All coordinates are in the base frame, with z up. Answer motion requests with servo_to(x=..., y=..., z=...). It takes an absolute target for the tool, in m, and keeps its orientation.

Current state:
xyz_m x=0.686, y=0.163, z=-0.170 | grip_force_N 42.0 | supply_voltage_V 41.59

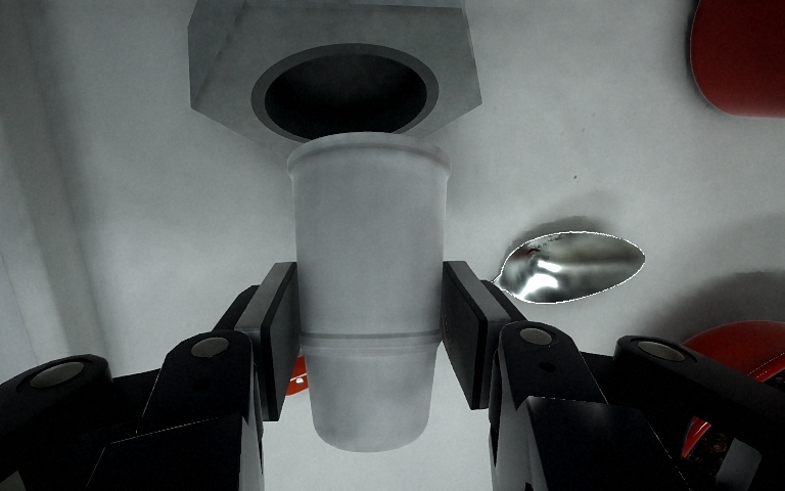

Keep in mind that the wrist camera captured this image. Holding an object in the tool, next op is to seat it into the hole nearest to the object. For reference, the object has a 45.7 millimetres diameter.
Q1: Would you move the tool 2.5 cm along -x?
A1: servo_to(x=0.661, y=0.163, z=-0.170)
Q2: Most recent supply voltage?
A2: 41.59 V
